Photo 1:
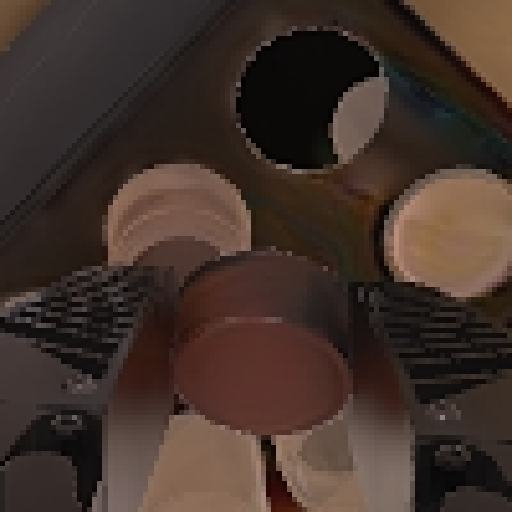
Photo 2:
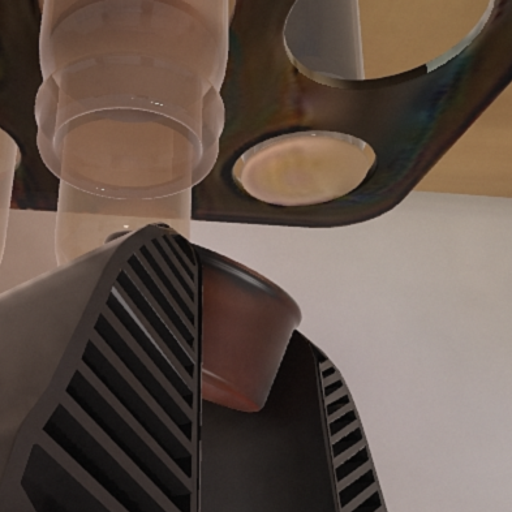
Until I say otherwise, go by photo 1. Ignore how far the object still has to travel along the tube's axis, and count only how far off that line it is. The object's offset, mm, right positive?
14.1 mm

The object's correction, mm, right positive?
-14.1 mm

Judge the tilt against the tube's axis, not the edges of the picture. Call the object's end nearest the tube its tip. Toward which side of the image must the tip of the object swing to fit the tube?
Left

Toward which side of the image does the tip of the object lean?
Right

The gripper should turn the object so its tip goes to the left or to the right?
So the tip goes to the left.

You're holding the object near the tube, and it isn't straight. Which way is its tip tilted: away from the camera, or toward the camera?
toward

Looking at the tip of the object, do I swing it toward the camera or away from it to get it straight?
Away

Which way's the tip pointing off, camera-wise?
Toward the camera.

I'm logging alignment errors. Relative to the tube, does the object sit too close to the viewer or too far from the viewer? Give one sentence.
It sits too close to the viewer.
